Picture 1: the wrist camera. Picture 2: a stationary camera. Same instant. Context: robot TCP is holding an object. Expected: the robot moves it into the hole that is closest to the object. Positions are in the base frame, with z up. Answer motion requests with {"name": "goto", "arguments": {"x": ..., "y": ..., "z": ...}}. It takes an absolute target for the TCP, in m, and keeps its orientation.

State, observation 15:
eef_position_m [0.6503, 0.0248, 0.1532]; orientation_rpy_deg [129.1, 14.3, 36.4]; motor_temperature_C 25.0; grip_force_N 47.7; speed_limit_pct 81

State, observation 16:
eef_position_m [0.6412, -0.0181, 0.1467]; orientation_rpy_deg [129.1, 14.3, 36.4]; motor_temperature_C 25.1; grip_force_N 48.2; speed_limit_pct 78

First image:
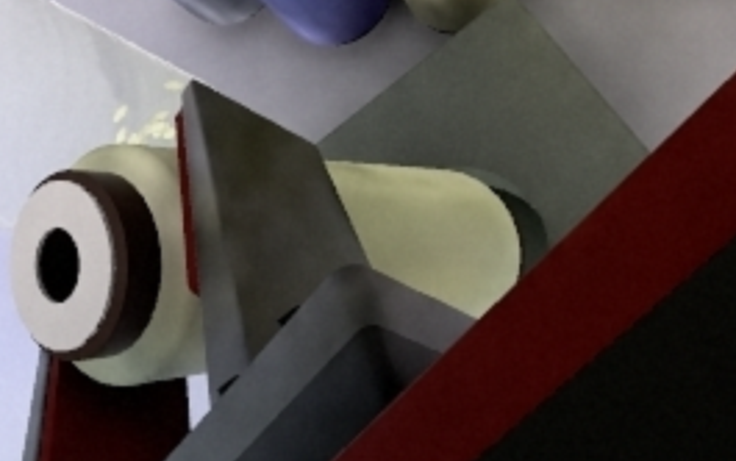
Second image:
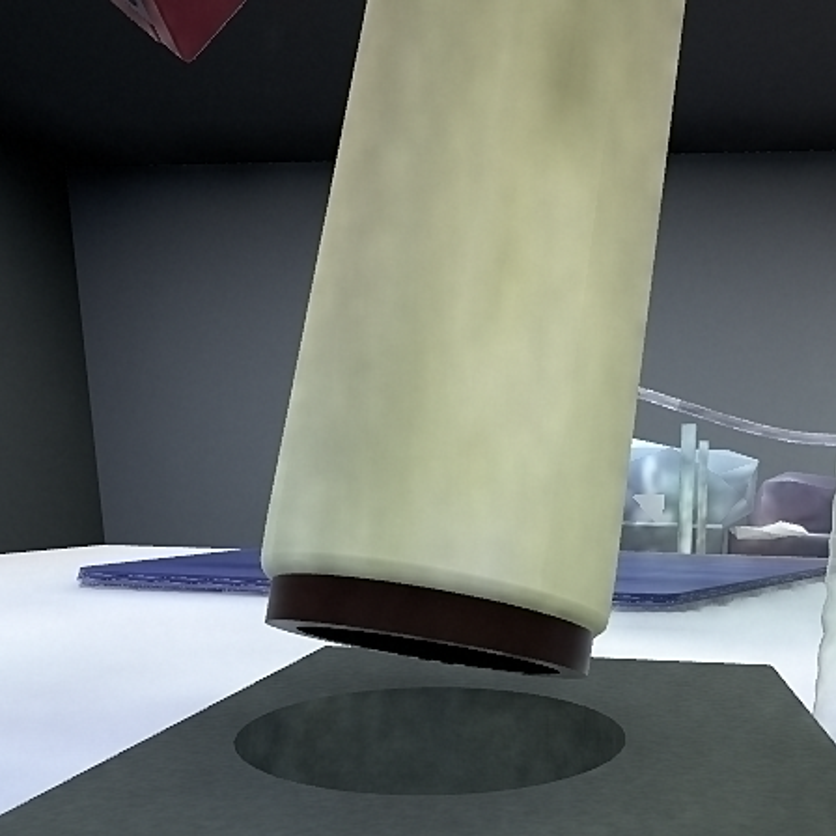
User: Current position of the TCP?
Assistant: [0.6412, -0.0181, 0.1467]
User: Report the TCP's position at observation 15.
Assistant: [0.6503, 0.0248, 0.1532]
